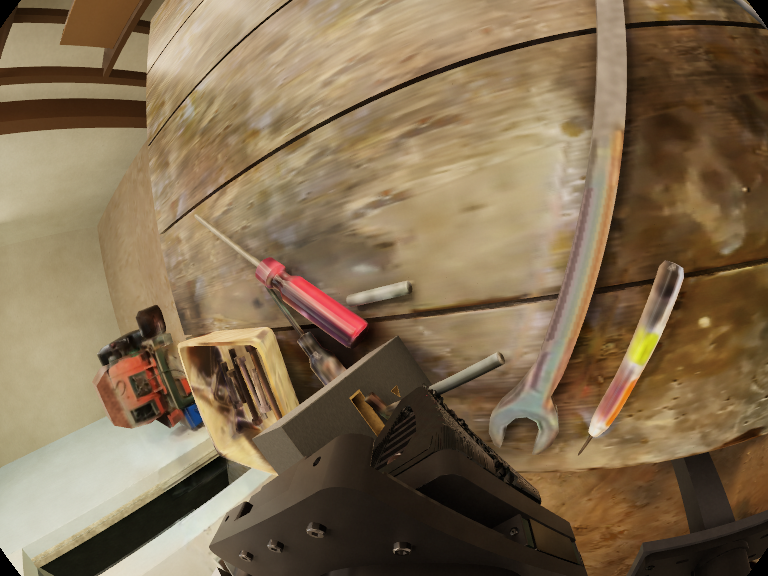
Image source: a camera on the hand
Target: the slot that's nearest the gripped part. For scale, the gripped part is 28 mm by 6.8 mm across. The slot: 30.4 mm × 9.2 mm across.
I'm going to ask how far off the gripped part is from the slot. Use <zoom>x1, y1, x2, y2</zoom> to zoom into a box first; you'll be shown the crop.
<zoom>290, 240, 580, 530</zoom>
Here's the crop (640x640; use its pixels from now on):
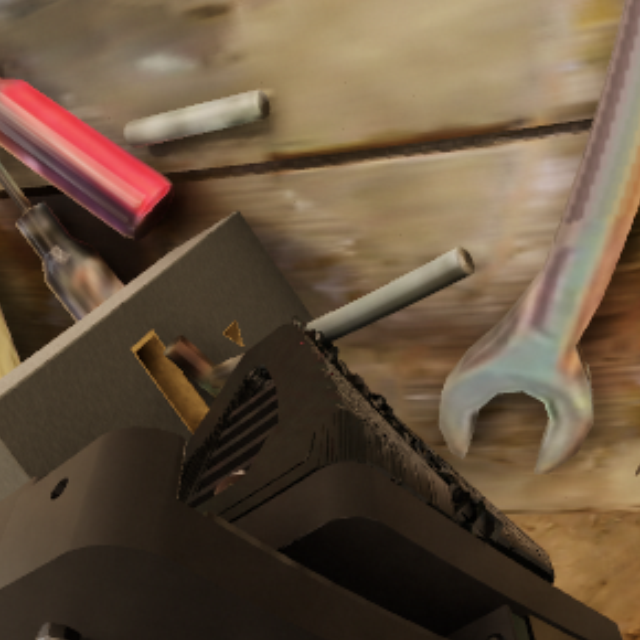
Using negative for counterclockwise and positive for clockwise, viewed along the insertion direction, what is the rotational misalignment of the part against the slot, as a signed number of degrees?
-15°
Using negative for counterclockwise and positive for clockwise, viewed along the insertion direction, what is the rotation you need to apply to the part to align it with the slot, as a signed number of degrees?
+15°
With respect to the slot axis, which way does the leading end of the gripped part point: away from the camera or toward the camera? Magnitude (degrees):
Away, 7°
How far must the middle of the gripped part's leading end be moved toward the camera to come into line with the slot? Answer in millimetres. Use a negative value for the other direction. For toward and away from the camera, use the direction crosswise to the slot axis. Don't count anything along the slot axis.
+7.3
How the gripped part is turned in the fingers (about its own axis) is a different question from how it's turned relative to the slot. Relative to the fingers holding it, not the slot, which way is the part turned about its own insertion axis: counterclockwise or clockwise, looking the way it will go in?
Clockwise
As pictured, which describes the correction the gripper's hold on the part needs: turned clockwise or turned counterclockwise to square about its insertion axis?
It needs to be turned counterclockwise.
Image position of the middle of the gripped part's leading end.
(205, 382)
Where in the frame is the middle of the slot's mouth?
(179, 391)
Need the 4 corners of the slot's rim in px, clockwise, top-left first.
(134, 352), (154, 334), (222, 427), (205, 448)
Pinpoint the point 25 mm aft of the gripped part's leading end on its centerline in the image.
(269, 355)
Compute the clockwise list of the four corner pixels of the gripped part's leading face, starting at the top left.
(169, 341), (247, 406), (240, 421), (160, 356)
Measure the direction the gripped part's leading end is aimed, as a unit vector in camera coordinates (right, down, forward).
[-0.59, 0.52, 0.61]
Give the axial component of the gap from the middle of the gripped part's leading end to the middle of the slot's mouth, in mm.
2.4 mm
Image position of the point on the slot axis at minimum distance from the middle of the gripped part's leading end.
(186, 389)
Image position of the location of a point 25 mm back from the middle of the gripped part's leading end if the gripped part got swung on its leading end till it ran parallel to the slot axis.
(278, 351)
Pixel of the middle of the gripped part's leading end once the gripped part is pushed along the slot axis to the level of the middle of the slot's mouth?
(198, 385)
